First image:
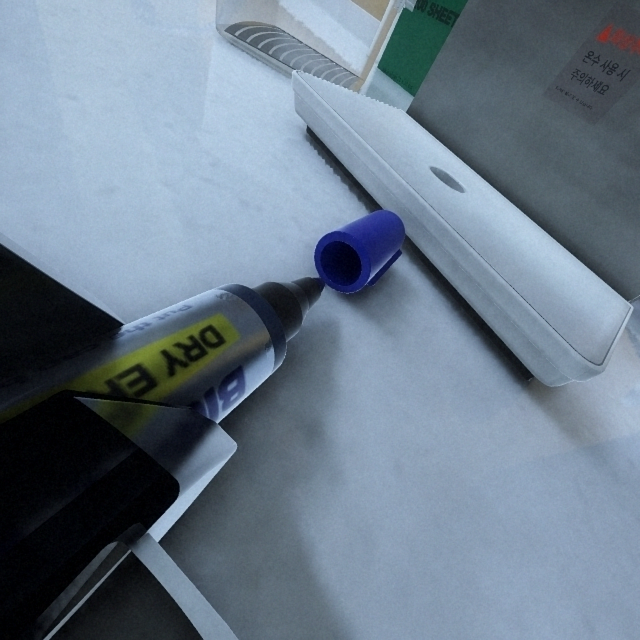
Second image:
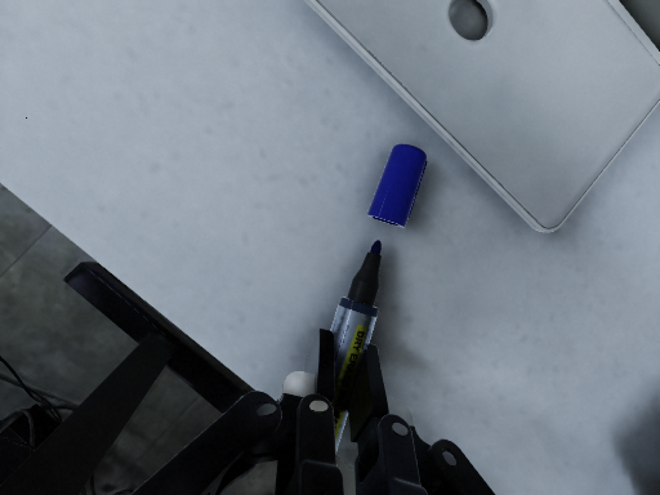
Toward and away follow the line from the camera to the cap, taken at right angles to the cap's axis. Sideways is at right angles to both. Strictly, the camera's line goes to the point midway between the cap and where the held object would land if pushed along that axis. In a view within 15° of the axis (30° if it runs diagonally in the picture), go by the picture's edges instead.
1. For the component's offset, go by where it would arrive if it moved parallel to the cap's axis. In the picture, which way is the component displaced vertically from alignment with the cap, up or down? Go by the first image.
Down
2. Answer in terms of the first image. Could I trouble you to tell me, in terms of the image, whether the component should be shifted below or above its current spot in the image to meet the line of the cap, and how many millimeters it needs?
Above, 0.9 mm
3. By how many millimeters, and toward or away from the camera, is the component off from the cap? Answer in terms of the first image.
1.5 mm away from the camera.
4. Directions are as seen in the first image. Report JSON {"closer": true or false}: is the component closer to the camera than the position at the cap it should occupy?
{"closer": false}
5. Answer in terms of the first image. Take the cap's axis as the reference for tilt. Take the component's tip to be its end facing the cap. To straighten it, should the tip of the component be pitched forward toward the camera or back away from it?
The tip should be pitched forward toward the camera.
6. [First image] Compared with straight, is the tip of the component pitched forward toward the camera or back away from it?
The tip is pitched back away from the camera.
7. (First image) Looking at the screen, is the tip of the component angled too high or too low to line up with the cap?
Too low
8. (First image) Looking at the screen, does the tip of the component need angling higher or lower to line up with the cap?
Higher
